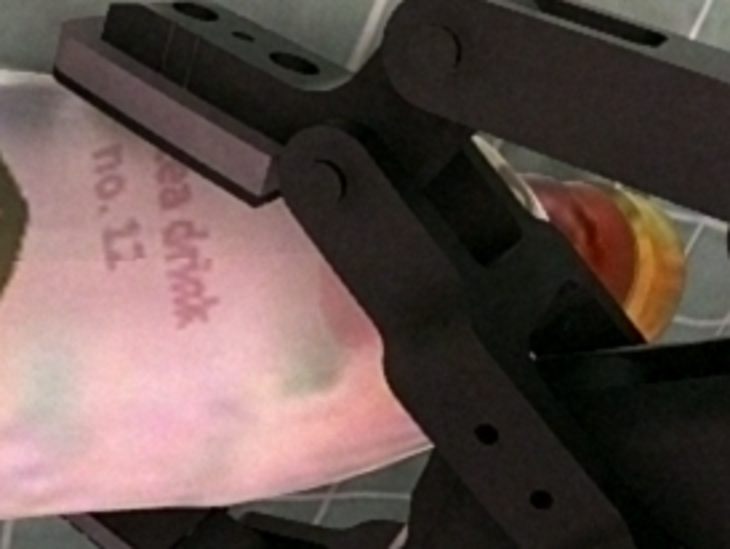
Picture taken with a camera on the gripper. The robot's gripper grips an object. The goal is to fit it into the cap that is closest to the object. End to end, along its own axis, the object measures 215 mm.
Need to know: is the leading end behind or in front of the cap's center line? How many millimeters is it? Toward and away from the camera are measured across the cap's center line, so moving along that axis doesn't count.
In front, 3 mm

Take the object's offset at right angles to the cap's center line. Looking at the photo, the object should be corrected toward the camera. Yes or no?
No

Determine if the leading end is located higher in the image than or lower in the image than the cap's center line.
Higher

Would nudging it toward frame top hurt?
Yes

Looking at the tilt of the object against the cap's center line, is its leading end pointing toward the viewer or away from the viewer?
Away

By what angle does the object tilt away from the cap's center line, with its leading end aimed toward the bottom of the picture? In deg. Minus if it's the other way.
-12

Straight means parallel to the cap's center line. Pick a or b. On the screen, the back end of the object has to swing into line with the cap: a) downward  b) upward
b

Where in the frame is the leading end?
(573, 257)

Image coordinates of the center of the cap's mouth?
(578, 270)

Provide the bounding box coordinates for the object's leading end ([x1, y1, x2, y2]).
[516, 181, 636, 331]

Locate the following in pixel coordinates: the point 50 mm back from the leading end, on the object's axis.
(402, 277)

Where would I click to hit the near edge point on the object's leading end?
(636, 268)

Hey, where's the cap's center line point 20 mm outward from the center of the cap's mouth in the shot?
(518, 257)

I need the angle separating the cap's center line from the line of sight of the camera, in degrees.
41 deg

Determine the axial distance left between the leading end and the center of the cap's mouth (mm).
6 mm

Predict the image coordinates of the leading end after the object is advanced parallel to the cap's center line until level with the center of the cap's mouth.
(589, 260)

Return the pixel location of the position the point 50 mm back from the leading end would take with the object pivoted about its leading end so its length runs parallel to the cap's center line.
(398, 217)
